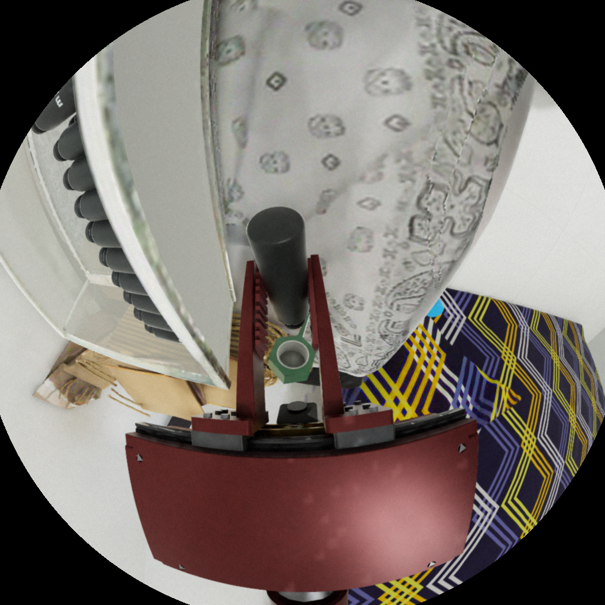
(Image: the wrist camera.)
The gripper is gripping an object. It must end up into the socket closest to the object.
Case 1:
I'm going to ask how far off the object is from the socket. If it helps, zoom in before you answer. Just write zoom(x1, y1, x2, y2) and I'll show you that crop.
zoom(210, 200, 420, 410)
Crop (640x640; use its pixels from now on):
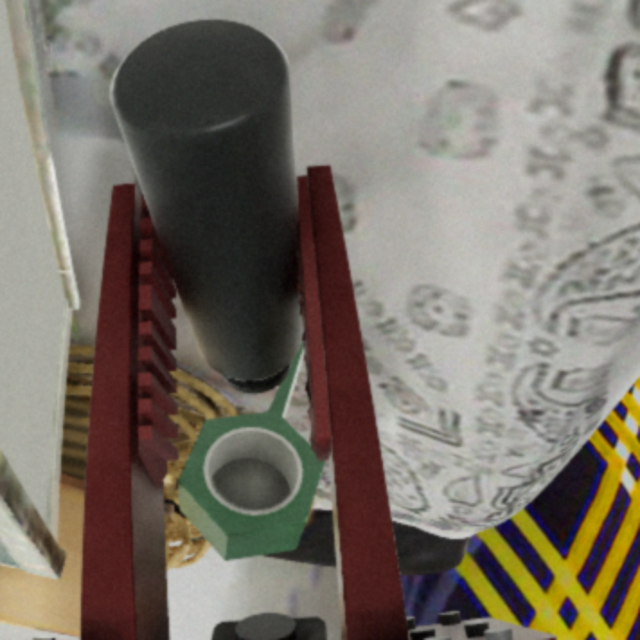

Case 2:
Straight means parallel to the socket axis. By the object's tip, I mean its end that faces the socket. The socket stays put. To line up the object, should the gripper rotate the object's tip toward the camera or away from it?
Rotate the tip 12.3° toward the camera.

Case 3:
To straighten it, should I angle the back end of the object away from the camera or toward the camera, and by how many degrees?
Away from the camera, 12.3 degrees

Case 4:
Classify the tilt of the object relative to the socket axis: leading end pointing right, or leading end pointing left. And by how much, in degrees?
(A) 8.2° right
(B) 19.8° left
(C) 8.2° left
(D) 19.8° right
A

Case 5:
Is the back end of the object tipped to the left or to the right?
left

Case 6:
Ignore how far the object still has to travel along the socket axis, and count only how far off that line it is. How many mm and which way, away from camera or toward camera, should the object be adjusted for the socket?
10 mm toward the camera.

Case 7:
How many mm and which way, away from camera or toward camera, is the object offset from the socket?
10 mm away from the camera.

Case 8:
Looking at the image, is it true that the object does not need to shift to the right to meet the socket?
No

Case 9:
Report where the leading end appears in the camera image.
[255, 361]

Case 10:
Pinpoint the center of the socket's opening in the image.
[253, 469]

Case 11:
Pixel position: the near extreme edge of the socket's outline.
[247, 510]

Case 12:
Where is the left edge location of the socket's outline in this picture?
[208, 462]

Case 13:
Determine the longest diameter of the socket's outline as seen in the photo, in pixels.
90 px

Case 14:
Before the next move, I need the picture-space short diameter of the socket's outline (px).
79 px

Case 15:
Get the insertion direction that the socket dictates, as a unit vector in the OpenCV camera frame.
[-0.11, 0.64, 0.76]

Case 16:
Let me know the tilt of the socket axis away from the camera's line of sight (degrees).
27.3°

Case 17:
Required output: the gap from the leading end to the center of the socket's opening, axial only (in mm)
35 mm

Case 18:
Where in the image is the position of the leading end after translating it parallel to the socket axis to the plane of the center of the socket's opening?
[245, 436]

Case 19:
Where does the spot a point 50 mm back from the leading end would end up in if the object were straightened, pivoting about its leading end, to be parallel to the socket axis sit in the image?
[278, 194]
